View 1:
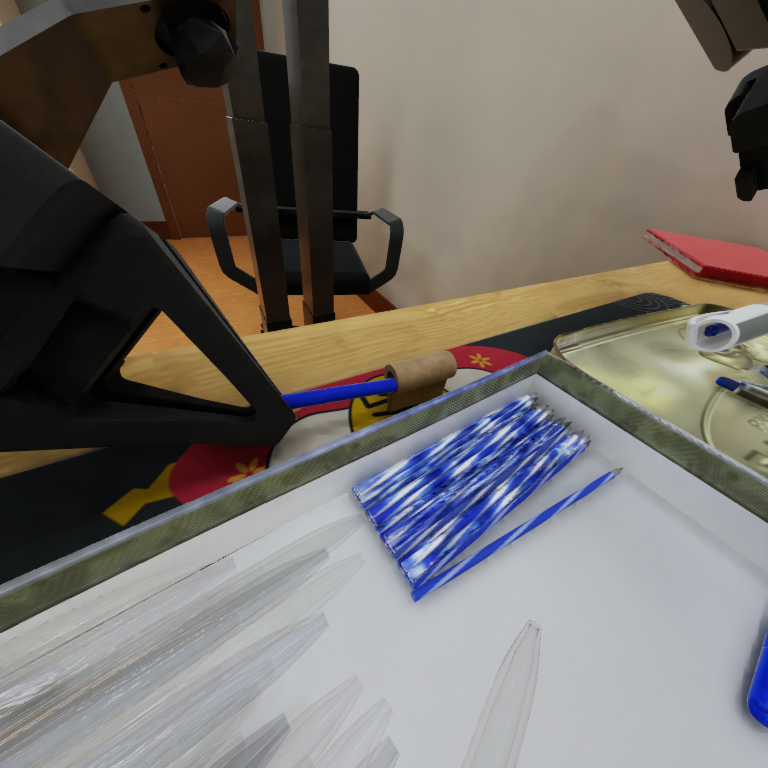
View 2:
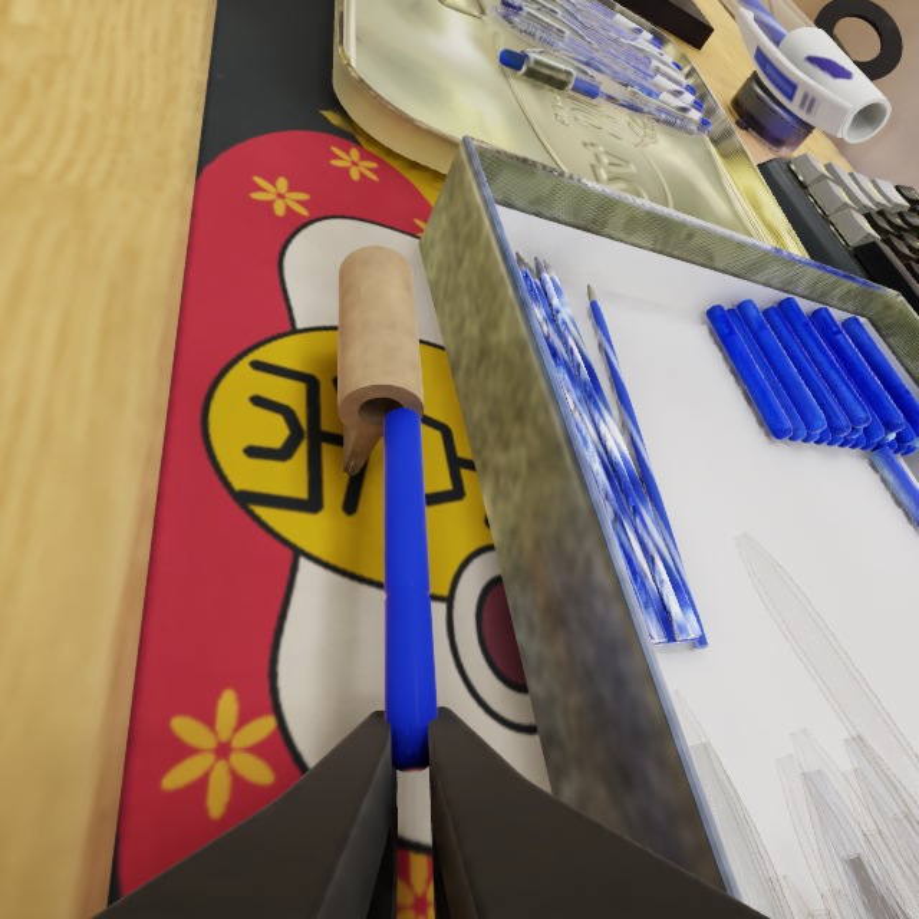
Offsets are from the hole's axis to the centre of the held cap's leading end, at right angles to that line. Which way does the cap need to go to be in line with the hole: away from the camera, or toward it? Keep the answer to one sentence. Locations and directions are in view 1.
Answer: It needs to go away from the camera.
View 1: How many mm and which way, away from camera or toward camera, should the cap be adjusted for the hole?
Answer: 3 mm away from the camera.
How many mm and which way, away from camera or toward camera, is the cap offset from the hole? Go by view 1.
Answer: 3 mm toward the camera.
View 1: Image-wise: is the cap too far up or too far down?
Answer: Too far down
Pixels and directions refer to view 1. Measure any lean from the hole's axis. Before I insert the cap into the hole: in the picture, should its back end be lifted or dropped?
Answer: Dropped
